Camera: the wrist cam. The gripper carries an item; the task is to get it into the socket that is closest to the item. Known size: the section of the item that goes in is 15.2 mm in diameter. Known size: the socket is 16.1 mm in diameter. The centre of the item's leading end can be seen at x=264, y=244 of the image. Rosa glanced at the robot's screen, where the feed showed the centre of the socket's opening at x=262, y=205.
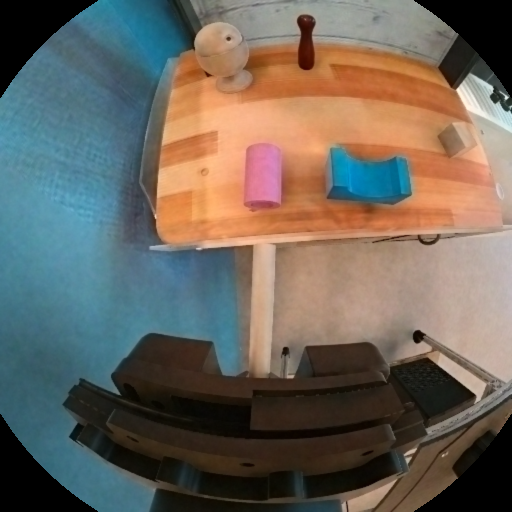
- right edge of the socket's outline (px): x=273, y=205
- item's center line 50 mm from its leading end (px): x=261, y=318
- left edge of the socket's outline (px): x=250, y=204
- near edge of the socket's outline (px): x=262, y=202
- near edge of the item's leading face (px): x=264, y=243
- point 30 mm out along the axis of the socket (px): x=260, y=248
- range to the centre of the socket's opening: 14.5 cm
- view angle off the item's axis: 82 degrees
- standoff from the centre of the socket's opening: 28 mm
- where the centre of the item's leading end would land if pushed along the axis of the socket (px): x=265, y=205
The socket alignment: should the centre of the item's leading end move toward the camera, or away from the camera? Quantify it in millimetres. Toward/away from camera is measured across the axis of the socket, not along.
Hard to tell from this view: probably between 5 mm toward and 7 mm away. I'd look again from closer, or from another side.
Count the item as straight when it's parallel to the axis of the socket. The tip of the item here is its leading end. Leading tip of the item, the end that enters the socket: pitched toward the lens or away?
Away
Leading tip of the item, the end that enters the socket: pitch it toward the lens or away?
Toward the lens
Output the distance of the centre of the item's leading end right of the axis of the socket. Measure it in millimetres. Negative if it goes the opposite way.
3
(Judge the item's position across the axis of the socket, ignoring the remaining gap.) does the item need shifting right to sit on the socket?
no
